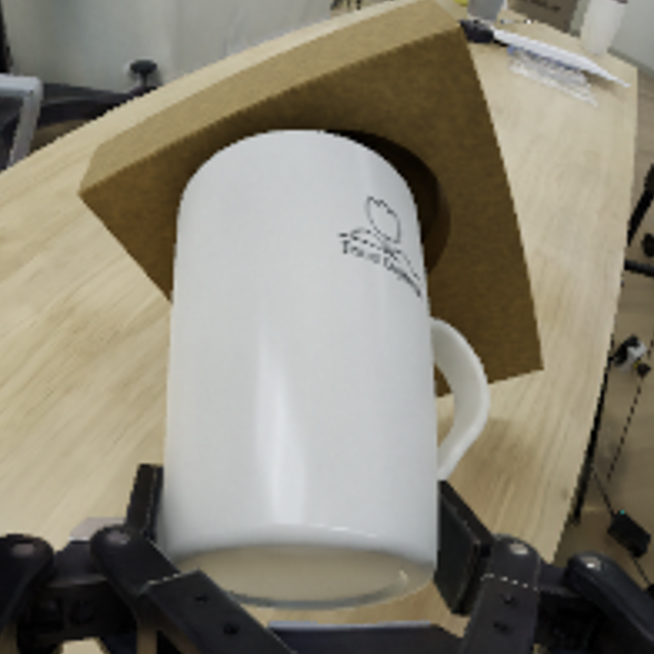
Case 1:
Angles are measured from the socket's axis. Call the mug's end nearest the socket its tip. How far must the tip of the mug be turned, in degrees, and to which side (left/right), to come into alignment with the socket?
2 degrees, left
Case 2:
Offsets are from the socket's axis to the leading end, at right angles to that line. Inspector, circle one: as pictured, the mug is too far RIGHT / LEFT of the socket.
Left
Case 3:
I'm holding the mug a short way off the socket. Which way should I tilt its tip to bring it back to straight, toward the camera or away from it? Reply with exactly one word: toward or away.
away
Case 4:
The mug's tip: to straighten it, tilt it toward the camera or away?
Away, by 6°.
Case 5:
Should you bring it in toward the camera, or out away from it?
Out away from it
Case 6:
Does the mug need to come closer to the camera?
No.
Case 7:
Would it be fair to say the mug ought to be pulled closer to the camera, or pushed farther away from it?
pushed
